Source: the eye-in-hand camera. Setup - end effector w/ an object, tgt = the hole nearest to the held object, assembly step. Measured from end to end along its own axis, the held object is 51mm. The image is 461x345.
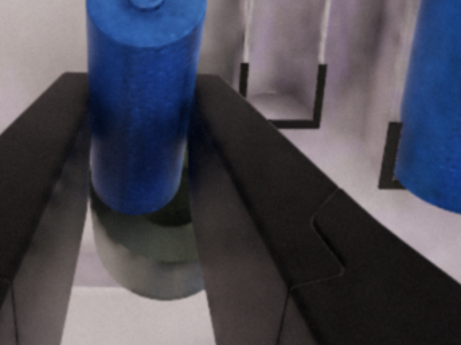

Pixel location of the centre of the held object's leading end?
(135, 176)
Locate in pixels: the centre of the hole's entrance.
(169, 181)
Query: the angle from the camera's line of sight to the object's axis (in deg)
25.3 degrees
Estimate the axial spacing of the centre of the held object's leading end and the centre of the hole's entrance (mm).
4 mm
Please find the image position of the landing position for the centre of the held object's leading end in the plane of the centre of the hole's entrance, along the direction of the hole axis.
(135, 184)
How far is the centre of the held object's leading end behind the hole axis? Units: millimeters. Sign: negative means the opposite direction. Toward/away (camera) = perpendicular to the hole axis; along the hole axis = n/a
-1
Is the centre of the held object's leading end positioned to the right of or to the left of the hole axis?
Left
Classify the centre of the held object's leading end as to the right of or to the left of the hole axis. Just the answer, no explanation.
Left
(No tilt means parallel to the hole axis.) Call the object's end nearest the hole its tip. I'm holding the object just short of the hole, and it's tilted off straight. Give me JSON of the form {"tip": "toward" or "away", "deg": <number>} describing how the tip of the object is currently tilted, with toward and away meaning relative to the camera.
{"tip": "toward", "deg": 6.0}
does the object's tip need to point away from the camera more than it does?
yes
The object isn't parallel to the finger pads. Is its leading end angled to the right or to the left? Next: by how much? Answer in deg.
Right, 0.3 degrees
